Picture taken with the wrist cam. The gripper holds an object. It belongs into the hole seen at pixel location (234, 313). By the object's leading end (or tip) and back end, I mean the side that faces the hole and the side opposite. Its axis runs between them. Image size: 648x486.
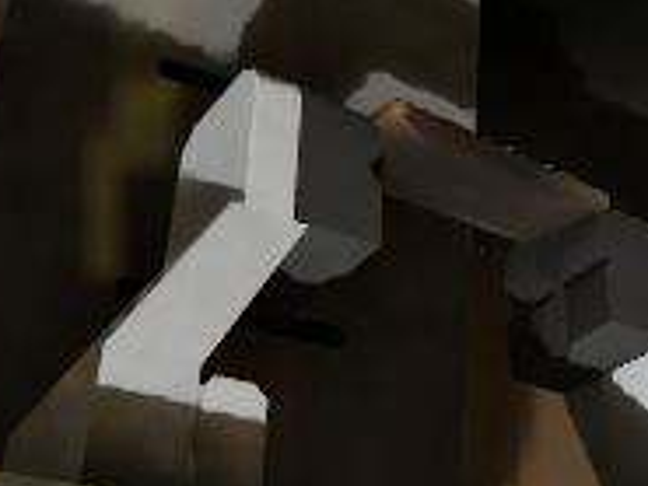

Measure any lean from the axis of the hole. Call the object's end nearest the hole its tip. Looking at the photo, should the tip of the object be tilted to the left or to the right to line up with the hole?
To the right.
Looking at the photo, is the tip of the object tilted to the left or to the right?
To the left.
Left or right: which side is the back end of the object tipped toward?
Right
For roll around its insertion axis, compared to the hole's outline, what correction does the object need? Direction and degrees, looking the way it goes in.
Counterclockwise 2.3°
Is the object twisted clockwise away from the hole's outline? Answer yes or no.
Yes
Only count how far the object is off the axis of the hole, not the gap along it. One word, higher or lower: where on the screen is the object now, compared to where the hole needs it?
higher
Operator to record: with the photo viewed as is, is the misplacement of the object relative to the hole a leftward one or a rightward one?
Rightward
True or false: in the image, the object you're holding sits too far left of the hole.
False
